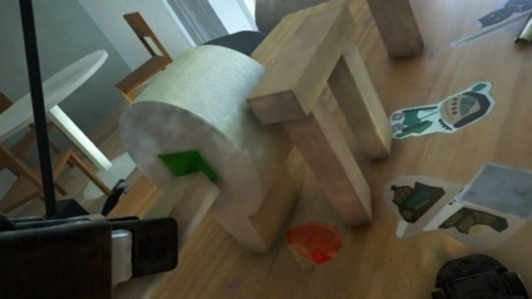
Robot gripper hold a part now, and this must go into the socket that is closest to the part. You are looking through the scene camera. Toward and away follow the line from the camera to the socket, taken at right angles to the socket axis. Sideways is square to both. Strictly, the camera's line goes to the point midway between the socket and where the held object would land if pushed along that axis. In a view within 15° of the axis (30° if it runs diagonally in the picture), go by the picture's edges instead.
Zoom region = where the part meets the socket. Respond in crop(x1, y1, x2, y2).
crop(70, 79, 290, 299)
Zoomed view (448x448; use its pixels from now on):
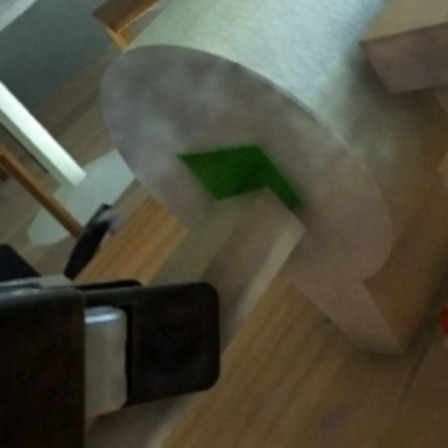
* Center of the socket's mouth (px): (240, 179)
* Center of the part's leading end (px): (258, 214)
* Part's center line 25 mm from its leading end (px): (200, 294)
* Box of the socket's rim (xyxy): [180, 145, 303, 209]
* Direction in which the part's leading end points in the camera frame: [0.42, -0.68, 0.60]
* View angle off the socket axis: 61 degrees
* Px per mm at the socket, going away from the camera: 2.0
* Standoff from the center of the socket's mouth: 3.9 mm
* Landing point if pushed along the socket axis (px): (266, 202)

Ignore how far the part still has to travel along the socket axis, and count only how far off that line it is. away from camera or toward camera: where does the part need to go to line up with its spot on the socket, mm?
toward camera, 1.8 mm

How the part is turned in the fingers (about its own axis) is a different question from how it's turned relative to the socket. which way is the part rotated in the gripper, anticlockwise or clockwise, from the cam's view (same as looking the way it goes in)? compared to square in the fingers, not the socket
anticlockwise

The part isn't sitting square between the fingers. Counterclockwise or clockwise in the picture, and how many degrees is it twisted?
Counterclockwise, 8°

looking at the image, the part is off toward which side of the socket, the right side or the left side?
the right side

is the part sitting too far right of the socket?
yes

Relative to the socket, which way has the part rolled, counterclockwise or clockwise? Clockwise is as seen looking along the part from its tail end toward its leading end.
Counterclockwise

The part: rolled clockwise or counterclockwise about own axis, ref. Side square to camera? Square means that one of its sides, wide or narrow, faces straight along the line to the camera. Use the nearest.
Clockwise
